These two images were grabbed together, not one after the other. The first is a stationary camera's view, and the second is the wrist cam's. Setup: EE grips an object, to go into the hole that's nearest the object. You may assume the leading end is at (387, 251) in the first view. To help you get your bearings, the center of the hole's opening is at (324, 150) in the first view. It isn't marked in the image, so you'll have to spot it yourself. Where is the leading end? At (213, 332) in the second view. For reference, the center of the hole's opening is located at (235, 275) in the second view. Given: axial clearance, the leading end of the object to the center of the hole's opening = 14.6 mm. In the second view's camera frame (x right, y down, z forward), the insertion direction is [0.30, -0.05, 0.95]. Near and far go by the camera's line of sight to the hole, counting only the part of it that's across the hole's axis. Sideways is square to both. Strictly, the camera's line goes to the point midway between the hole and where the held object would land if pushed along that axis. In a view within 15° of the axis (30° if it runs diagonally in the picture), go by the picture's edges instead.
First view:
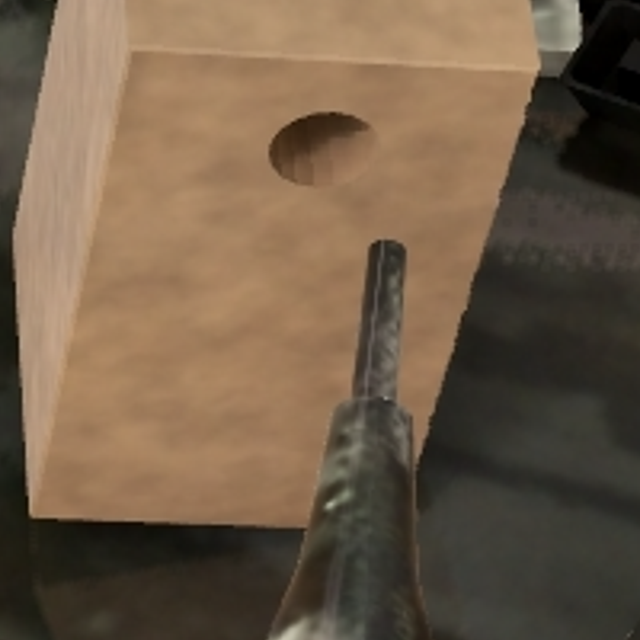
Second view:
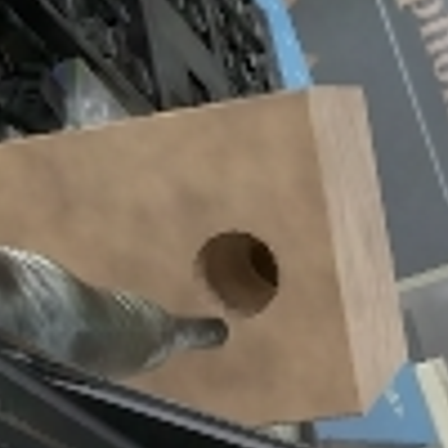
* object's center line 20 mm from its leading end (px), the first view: (374, 397)
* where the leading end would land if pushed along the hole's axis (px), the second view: (239, 316)
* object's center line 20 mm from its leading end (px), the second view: (151, 334)
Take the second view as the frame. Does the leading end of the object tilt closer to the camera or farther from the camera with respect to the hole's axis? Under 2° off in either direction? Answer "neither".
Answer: closer
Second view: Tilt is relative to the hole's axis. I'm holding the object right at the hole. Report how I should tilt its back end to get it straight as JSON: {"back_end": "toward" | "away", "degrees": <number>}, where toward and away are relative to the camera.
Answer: {"back_end": "toward", "degrees": 2.5}
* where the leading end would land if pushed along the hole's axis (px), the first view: (374, 154)
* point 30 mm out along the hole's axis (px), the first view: (349, 353)
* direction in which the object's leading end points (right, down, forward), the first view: [0.10, -0.79, 0.60]
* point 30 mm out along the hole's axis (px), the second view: (175, 304)
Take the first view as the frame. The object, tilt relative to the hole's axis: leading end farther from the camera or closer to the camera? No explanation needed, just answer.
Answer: closer
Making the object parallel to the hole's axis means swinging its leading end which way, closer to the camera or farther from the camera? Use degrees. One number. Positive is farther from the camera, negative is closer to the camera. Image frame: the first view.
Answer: 3.4
